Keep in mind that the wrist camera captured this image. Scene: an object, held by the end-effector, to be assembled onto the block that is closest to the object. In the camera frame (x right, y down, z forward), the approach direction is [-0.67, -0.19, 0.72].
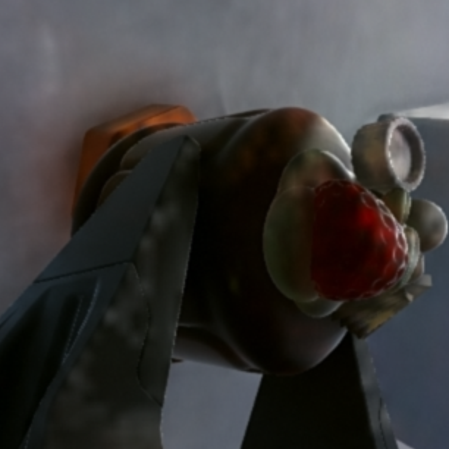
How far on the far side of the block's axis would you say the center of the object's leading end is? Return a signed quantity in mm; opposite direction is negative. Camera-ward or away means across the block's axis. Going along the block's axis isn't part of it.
-4
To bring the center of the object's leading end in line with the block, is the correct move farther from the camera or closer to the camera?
farther
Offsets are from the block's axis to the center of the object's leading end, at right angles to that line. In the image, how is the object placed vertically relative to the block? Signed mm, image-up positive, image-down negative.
-12 mm
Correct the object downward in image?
No
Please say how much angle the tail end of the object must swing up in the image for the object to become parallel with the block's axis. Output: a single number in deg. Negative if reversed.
-14
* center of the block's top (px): (169, 192)
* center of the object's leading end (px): (177, 239)
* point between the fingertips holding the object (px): (251, 206)
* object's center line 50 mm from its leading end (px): (341, 237)
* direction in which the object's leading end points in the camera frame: [-0.69, 0.06, 0.72]
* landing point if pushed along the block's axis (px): (146, 227)
